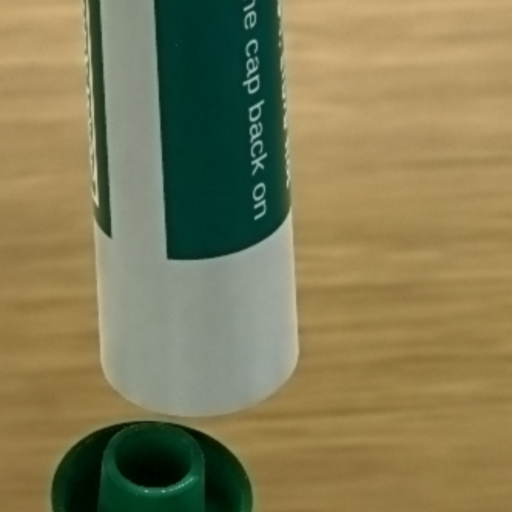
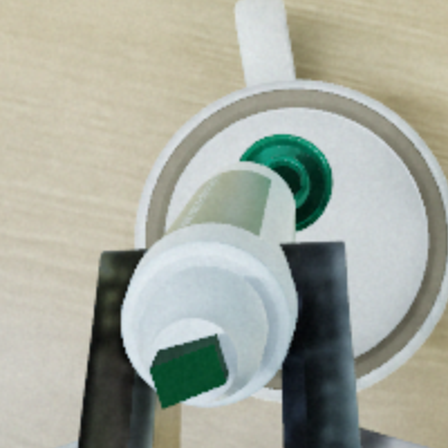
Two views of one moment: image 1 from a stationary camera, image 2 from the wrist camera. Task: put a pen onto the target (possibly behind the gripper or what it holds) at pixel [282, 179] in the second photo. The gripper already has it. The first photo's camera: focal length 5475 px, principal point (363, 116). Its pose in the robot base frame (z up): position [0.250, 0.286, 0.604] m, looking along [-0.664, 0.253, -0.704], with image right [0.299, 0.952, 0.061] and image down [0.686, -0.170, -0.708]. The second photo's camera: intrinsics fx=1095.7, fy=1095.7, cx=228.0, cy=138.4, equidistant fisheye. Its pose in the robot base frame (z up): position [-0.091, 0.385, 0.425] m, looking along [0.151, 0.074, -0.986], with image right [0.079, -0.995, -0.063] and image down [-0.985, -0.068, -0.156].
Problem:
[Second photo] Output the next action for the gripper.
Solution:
Tilt the pen's top 12° up in the image, pivoting on its lower end. Shift the pen 6.8 mm right and 6.3 mm up in the image. Then push it straight on.
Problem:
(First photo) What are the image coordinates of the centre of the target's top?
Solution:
(153, 457)
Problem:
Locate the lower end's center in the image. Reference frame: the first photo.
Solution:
(200, 360)
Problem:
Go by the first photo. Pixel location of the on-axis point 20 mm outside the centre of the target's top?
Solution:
(161, 308)
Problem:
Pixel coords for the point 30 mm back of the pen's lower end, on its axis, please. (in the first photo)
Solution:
(186, 91)
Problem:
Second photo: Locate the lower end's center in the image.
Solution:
(244, 212)
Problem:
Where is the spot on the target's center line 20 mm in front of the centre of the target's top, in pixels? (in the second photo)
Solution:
(280, 165)
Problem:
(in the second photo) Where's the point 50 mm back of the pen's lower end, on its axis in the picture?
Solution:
(229, 256)
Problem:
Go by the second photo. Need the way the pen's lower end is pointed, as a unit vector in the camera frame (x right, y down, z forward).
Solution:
[0.05, -0.05, 1.00]
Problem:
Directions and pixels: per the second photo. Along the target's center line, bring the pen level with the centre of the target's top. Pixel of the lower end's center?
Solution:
(245, 214)
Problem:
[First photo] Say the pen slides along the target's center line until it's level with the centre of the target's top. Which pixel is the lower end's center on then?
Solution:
(198, 391)
